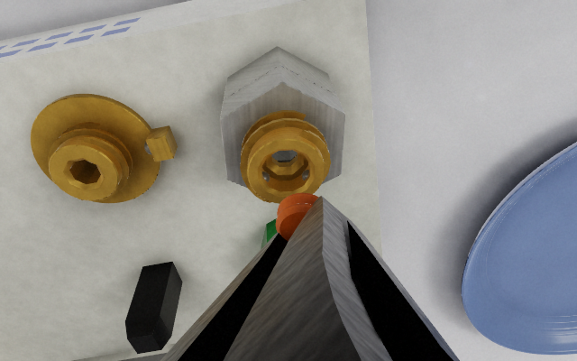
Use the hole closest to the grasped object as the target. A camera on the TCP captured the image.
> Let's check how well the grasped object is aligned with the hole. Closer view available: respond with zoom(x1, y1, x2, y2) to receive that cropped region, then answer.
zoom(230, 120, 370, 260)
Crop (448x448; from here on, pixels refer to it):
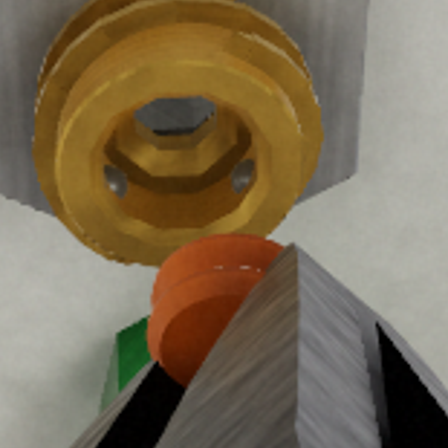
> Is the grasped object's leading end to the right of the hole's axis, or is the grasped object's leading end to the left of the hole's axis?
Right
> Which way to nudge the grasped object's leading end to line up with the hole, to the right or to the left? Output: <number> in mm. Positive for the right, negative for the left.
-3.0
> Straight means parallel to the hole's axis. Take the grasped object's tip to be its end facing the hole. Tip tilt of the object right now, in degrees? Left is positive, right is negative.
-7°
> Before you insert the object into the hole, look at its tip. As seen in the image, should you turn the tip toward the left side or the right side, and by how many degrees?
The left side, 7 degrees
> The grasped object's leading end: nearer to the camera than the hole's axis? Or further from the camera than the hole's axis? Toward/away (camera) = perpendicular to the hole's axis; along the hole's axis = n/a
Further
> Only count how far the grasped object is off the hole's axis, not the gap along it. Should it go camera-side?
Yes.
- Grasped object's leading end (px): [234, 288]
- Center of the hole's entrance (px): [180, 171]
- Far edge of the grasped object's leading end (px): [241, 350]
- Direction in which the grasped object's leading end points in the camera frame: [0.05, -0.56, 0.82]
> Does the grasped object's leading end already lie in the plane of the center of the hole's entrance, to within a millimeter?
No
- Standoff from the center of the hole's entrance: 12.4 mm
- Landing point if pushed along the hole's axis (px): [220, 194]
